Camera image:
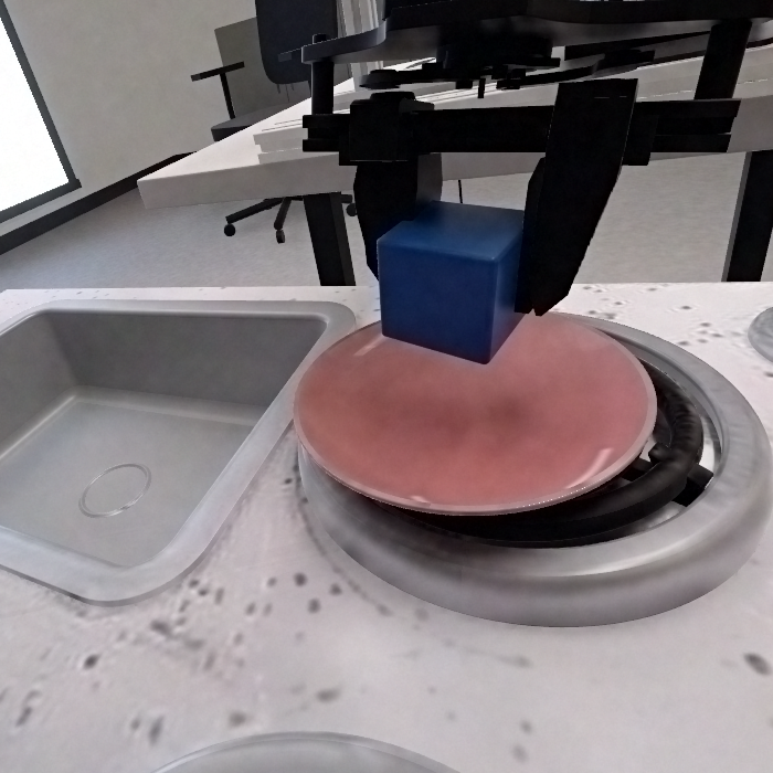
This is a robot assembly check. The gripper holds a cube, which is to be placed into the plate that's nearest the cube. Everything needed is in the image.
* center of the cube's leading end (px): x=454, y=324
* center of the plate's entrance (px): x=455, y=381
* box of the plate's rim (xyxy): [301, 306, 644, 503]
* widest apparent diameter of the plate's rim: 344 px
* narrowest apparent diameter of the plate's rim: 196 px
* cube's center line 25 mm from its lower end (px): x=457, y=241
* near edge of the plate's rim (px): x=463, y=503
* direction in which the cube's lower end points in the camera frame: [0.15, 0.82, 0.56]
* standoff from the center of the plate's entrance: 19.1 mm
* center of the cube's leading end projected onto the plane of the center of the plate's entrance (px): x=458, y=379
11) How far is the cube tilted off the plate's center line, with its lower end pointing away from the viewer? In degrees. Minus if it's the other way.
+3.6
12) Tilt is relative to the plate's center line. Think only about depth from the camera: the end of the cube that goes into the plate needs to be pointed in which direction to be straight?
Toward the camera
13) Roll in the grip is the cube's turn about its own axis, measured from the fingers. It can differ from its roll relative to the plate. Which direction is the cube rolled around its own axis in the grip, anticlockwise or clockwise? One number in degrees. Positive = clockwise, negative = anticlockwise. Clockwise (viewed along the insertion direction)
+8.5
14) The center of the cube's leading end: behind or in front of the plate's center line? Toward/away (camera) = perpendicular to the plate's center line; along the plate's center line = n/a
behind
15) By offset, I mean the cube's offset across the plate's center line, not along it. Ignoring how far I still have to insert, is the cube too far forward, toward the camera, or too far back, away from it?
It's too far back.
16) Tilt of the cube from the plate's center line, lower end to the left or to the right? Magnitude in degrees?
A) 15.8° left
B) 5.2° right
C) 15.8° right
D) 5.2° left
D
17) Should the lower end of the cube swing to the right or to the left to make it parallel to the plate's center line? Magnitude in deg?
right, 5.2°
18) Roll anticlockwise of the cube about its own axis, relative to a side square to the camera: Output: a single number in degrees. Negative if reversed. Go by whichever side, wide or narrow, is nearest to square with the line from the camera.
-23.6
